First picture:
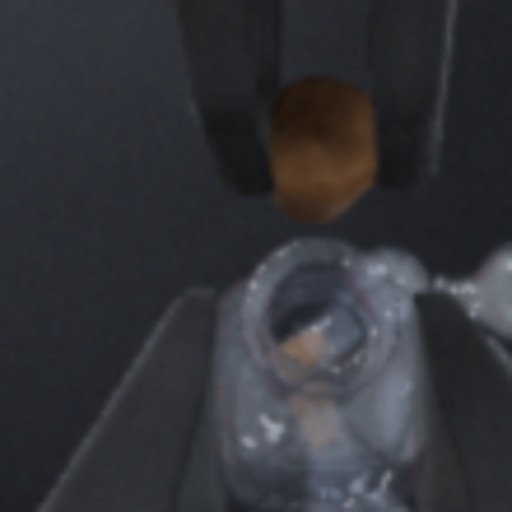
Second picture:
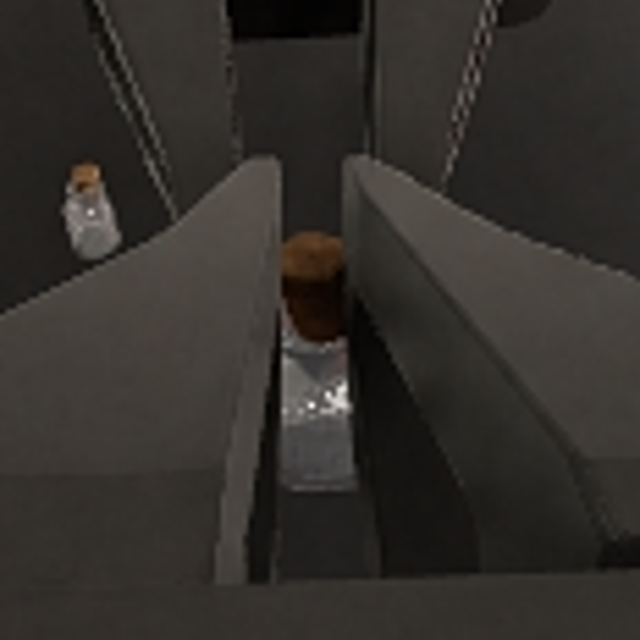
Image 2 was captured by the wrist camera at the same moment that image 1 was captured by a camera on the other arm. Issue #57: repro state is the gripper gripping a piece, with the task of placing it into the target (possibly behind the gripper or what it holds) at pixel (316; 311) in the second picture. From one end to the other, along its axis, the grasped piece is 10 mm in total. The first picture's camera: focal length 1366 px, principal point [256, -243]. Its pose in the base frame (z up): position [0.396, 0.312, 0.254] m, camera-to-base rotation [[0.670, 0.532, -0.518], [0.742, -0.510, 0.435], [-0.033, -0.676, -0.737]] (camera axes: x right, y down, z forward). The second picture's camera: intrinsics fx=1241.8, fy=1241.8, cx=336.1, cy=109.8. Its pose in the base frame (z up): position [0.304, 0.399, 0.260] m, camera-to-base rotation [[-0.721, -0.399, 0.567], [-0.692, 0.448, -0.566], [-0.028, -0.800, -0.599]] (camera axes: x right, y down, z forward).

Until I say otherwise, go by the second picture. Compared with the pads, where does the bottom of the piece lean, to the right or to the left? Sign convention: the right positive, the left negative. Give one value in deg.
10

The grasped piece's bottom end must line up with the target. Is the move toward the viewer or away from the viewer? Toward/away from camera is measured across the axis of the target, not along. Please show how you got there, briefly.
The second picture: bottom at [323, 330], target at [316, 311]
The first picture: bottom at [308, 187], target at [319, 308]
Let g be the gap along the axis, d the offset away from the second picture's camera, and s the offset to the right in the second picture
s ≈ 0.7 mm
In the second picture it looks -1.9 mm out along the axis: 0.7 g + 0.72 d = -1.9
In the first picture it looks 7.5 mm out along the axis: 0.35 g - 0.94 d - 0.01 s = 7.5
Solving: g = 4.0 mm, d = -6.5 mm
=> Away

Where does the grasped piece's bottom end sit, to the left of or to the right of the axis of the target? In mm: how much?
0.7 mm right

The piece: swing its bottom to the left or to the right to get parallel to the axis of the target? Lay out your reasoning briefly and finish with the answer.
Bottom at [323, 330]
10 mm back along its center line: [307, 253]
If it were straight, that would be at [320, 257]
The difference has a component of 12.6 px to the left
At about 10.43 px/mm, that's 12.6 / 10.43 = 1.2 mm
Its rear end leans asin(1.2 / 10) = 7° that way, so its bottom points to the right
=> Left
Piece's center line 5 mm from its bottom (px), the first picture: [318, 158]
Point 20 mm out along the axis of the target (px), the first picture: [320, 170]
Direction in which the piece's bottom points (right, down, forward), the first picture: [-0.09, 0.61, 0.79]
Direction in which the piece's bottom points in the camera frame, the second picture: [0.15, 0.83, 0.53]
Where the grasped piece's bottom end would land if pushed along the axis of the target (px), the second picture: [325, 357]
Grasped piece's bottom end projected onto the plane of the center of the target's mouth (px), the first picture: [309, 213]

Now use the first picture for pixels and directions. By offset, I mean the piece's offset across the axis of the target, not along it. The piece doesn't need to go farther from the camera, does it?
No, it doesn't.
